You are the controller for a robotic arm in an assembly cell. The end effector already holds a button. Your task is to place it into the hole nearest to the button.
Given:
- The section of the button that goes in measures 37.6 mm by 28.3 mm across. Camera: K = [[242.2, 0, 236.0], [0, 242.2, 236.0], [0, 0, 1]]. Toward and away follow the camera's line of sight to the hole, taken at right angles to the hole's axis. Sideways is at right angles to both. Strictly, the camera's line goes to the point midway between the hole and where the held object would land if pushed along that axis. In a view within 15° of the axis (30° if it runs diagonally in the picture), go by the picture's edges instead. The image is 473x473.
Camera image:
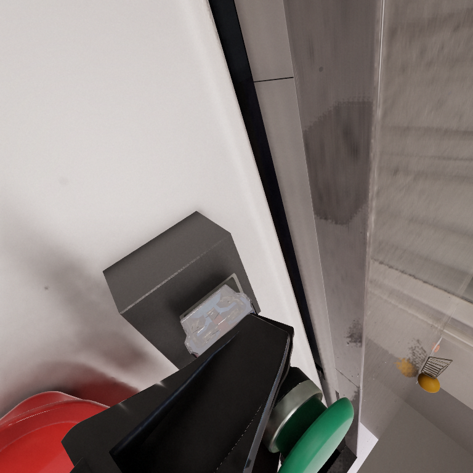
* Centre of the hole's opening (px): (216, 308)
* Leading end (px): (213, 315)
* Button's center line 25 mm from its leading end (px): (239, 347)
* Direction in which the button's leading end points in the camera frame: [-0.57, -0.39, 0.72]
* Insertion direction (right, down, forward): [-0.59, -0.38, 0.72]
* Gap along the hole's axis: 0.0178 m
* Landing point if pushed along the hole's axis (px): (197, 297)
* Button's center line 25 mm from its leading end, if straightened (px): (239, 347)
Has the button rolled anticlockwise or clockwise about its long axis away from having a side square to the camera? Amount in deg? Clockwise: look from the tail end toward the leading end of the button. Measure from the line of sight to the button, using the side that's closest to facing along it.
2 degrees clockwise
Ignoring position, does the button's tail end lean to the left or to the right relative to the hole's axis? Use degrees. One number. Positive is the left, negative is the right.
1
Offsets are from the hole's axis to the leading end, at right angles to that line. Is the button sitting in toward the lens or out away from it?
in
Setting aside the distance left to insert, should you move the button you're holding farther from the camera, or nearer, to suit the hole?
Farther
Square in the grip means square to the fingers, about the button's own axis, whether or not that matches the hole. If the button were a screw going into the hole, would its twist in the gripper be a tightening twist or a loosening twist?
It would be a loosening twist of 6 degrees.
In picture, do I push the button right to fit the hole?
Yes
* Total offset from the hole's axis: 0.0206 m
